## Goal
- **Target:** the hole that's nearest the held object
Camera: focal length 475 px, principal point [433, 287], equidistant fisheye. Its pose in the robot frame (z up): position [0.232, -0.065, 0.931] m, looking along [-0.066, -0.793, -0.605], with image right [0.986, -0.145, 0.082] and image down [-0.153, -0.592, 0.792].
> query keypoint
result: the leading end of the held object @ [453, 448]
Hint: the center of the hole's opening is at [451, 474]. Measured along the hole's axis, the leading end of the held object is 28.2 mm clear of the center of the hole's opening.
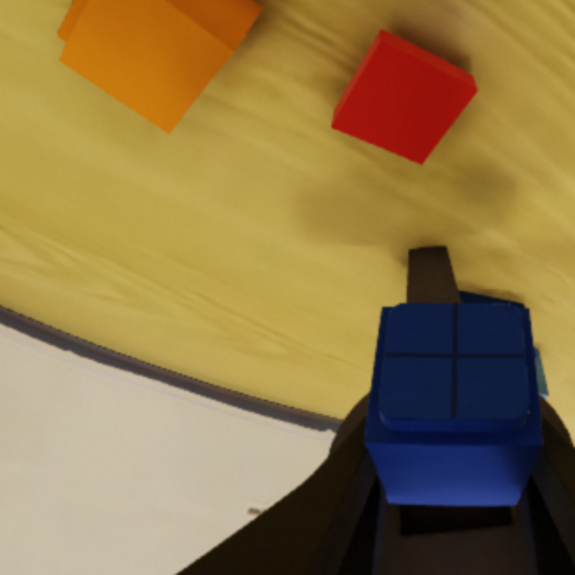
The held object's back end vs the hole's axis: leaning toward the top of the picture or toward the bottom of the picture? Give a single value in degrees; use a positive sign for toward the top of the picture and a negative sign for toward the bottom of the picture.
5
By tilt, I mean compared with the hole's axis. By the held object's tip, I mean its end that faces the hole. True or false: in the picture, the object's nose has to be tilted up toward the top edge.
True
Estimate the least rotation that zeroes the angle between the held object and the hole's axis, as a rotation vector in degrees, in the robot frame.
[5, 0, 2]
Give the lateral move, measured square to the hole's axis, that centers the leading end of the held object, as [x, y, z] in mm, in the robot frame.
[-1.2, 0.1, -0.2]
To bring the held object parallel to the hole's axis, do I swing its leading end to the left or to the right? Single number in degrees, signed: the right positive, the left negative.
1
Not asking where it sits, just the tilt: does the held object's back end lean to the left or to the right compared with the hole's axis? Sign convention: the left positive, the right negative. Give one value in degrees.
-1
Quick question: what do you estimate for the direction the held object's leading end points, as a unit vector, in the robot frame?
[-0.12, -0.99, 0.09]
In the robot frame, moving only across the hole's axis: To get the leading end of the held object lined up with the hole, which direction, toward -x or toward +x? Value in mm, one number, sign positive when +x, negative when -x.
-1.2
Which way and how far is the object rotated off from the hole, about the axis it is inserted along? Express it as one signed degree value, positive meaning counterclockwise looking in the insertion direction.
-7°
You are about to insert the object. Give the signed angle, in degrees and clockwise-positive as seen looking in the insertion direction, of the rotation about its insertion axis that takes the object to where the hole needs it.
-7°
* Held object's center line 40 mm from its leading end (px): [454, 365]
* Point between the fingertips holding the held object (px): [452, 429]
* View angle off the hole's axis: 15°
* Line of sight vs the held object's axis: 23°
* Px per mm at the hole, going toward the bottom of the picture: 3.0
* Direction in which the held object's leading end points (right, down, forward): [0.03, 0.68, 0.74]
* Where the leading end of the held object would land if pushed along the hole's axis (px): [455, 474]
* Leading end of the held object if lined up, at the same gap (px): [449, 448]
